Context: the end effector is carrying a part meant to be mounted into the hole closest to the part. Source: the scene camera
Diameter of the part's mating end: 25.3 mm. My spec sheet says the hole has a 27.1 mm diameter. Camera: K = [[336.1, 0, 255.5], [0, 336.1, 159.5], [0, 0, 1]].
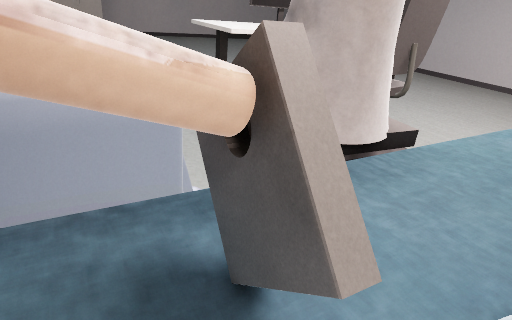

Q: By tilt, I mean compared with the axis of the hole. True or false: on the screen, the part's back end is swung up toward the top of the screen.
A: True

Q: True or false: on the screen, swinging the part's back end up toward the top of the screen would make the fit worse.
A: True

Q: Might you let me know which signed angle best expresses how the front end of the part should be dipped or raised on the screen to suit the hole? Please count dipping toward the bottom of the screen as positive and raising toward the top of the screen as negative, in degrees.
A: -16°

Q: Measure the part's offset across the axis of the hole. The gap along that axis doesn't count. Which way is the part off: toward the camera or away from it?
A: Toward the camera, 17.4 mm.

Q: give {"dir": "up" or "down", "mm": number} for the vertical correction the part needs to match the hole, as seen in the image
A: {"dir": "down", "mm": 8.5}

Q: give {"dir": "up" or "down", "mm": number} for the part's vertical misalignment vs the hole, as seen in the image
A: {"dir": "up", "mm": 8.5}

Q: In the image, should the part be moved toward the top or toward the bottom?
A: Bottom

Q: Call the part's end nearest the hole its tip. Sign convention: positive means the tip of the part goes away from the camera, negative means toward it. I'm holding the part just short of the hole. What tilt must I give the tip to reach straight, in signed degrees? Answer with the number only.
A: -6

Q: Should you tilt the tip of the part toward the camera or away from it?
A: toward
